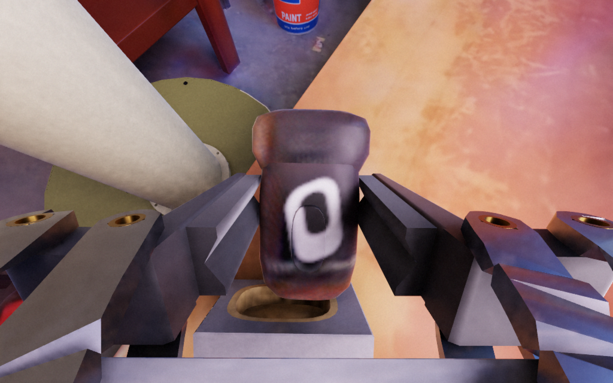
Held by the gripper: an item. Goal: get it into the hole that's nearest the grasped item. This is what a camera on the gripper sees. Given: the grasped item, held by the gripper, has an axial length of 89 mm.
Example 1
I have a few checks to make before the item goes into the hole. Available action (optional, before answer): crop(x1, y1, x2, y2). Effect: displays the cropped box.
crop(170, 63, 490, 383)
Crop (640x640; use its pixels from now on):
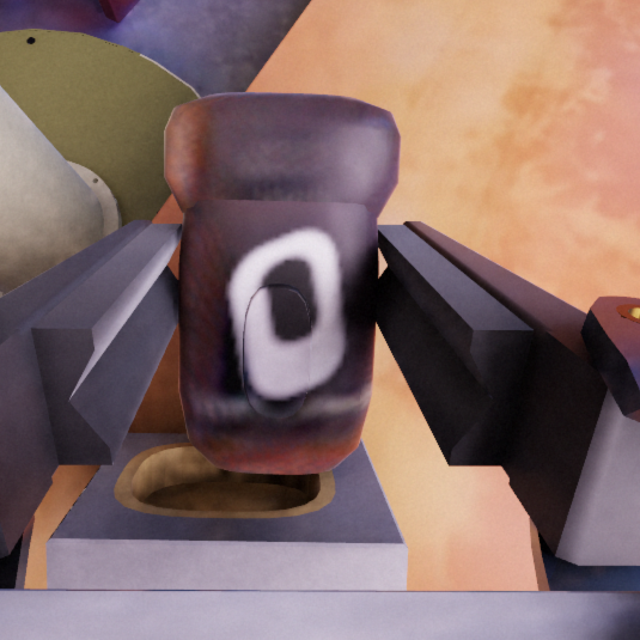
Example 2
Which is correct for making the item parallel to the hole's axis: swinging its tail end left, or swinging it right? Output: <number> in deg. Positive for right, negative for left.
0
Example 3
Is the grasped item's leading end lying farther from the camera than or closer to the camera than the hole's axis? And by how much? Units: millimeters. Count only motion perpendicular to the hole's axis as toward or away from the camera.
Farther, 6.0 mm
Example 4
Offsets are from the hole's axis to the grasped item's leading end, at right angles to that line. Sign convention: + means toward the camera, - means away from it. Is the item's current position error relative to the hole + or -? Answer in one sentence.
The error is -.
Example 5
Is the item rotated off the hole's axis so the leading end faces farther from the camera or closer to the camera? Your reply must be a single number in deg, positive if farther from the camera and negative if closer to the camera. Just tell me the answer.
1
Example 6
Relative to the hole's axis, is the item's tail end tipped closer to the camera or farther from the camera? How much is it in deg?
Closer, 1°
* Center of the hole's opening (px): [227, 474]
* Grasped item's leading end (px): [273, 458]
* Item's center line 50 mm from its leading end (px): [278, 267]
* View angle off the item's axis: 58°
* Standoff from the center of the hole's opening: 0.4 mm
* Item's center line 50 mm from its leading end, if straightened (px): [276, 266]
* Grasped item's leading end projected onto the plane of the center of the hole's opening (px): [273, 460]
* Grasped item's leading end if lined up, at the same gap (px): [227, 472]
